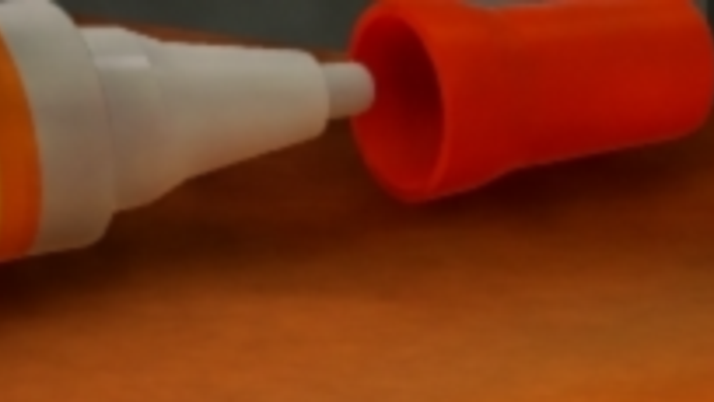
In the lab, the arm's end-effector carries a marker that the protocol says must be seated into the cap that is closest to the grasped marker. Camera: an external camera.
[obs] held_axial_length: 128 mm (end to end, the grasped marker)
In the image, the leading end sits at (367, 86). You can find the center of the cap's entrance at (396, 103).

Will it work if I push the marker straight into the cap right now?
Yes. It's lined up and straight, so slide it straight in.
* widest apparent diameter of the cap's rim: 176 px
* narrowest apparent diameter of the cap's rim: 88 px
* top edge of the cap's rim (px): (382, 15)
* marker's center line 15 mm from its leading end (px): (183, 109)
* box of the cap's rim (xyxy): [352, 15, 443, 189]
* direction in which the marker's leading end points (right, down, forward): [0.78, -0.27, 0.56]
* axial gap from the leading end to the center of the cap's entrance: 3 mm
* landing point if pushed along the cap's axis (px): (396, 82)
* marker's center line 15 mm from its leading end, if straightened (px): (183, 110)
